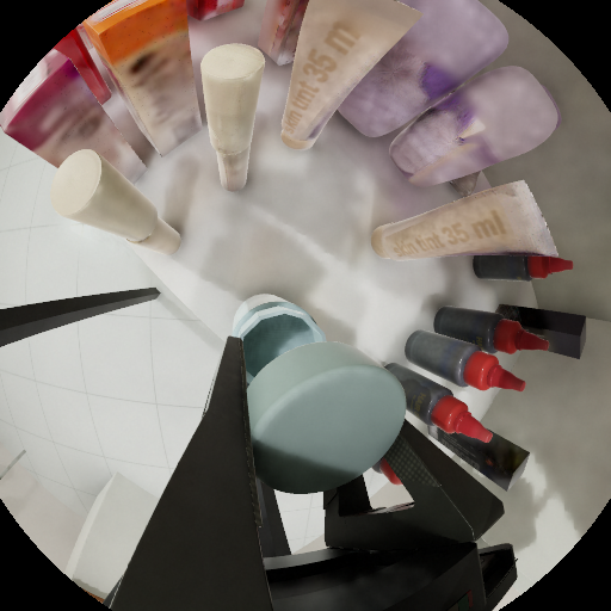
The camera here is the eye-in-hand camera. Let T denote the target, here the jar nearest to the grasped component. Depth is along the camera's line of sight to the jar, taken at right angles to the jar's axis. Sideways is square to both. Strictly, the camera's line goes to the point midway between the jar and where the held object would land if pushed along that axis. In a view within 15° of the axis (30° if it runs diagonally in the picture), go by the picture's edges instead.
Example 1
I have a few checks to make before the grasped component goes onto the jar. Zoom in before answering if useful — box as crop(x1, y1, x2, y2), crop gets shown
crop(200, 250, 430, 480)
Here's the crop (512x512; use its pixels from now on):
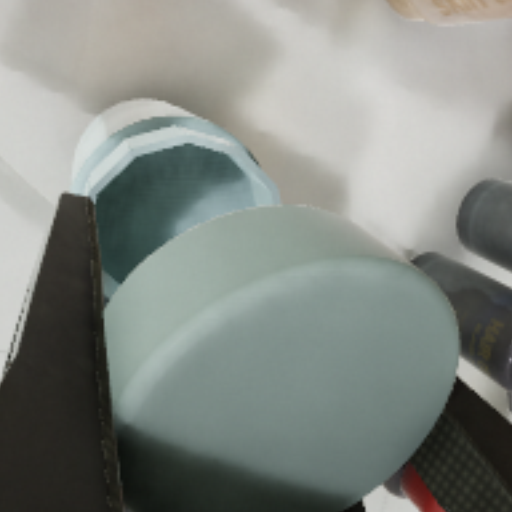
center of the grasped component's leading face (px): [252, 351]
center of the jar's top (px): [185, 241]
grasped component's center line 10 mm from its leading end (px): [284, 400]
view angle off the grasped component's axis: 43 degrees
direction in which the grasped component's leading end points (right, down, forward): [-0.34, -0.24, 0.91]
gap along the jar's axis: 27.4 mm
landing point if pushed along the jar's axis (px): [206, 276]

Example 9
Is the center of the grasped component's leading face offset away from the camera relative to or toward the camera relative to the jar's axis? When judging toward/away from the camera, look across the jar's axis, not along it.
away

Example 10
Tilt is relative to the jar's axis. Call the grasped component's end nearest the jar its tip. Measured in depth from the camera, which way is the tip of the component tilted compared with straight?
Toward the camera
